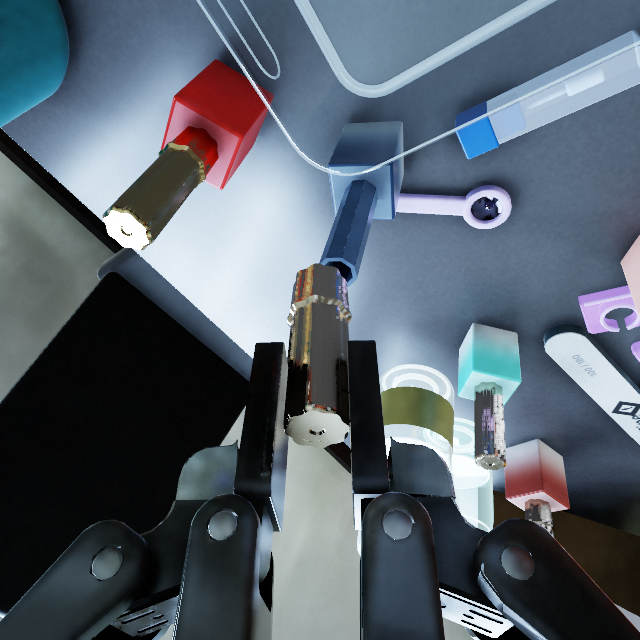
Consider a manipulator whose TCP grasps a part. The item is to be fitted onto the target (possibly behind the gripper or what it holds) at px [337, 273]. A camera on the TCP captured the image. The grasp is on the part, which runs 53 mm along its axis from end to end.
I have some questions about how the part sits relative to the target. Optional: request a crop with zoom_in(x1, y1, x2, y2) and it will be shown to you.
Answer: zoom_in(200, 210, 390, 400)
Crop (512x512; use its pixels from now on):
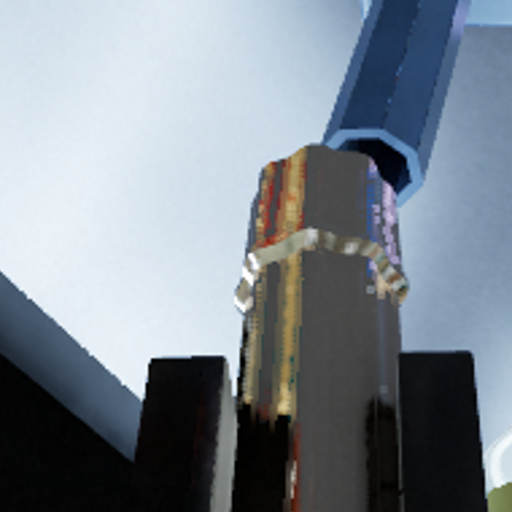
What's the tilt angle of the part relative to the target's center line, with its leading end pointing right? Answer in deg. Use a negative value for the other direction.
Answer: -11
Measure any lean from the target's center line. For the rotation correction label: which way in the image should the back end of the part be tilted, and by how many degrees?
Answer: Left, 11°
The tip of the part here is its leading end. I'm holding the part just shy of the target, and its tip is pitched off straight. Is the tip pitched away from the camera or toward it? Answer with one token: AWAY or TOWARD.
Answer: AWAY
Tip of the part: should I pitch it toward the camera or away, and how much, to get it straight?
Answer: Toward, 7°
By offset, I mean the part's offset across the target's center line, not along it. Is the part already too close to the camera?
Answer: Yes
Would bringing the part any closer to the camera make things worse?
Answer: Yes
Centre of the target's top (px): [369, 169]
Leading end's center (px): [322, 202]
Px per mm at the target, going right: 8.2
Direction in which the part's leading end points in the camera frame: [0.01, -0.68, 0.74]
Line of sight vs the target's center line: 42°
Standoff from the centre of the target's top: 9.7 mm
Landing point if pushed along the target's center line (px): [340, 149]
